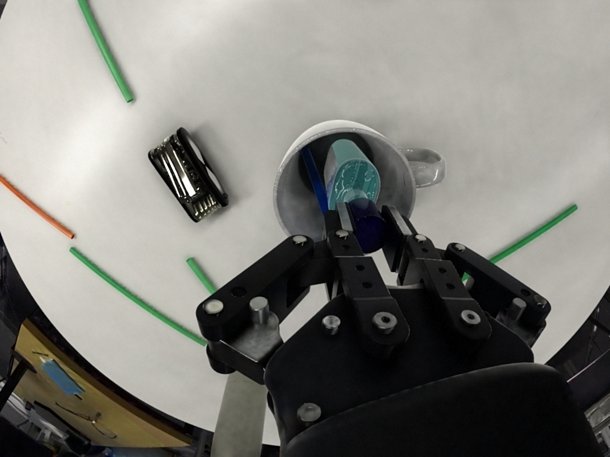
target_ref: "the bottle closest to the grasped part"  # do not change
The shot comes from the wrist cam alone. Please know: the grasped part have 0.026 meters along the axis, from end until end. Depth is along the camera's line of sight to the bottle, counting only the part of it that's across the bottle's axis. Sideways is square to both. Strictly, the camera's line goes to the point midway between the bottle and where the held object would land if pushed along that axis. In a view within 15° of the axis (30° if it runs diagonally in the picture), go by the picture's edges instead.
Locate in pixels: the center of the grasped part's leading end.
(360, 214)
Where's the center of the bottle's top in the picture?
(356, 200)
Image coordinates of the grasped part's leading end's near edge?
(354, 198)
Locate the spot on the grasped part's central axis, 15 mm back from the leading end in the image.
(364, 225)
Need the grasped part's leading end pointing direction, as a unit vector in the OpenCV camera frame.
[0.01, -0.46, 0.89]
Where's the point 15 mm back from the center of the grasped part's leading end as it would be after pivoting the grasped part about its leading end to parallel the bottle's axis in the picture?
(364, 226)
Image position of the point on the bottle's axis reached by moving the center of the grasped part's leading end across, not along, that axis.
(358, 208)
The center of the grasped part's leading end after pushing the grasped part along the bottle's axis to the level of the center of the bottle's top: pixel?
(357, 206)
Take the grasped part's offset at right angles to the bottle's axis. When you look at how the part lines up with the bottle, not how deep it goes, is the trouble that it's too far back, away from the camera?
Yes
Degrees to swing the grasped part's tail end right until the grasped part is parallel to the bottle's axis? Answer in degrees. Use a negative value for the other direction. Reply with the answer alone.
-0.8
